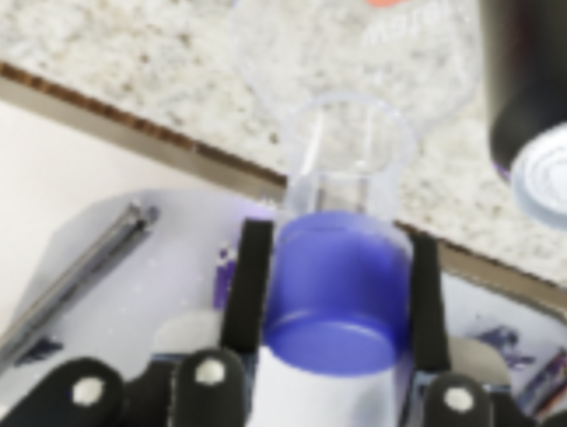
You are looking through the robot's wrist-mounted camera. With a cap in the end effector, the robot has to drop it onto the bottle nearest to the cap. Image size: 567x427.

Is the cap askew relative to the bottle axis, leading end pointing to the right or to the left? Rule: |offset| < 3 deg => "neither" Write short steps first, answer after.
Leading end at (343, 248)
20 mm back along its center line: (335, 336)
If it were straight, that would be at (336, 332)
The difference has a component of 0.4 px to the left
At about 4.97 px/mm, that's 0.4 / 4.97 = 0.1 mm
Its tail end leans asin(0.1 / 20) = 0° that way
=> neither

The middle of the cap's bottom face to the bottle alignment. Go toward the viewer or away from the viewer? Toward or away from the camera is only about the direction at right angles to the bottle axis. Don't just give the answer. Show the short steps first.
Leading end at (343, 248), bottle at (341, 205)
Gap along the axis ≈ 6.2 mm
Pushed straight on, it lands at (345, 225)
Its miss has a component of 19.7 px away from the viewer
Scale that way ≈ 2.78 px/mm
Offset = 19.7 / 2.78 = 7.1 mm
=> toward

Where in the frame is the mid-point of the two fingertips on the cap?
(339, 260)

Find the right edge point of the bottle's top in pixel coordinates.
(399, 210)

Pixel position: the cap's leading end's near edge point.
(347, 210)

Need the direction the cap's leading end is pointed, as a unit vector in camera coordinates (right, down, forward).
[0.08, -0.72, 0.69]

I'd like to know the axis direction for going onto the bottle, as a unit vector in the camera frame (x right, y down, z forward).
[0.07, -0.65, 0.75]

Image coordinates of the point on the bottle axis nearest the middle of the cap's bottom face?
(339, 228)
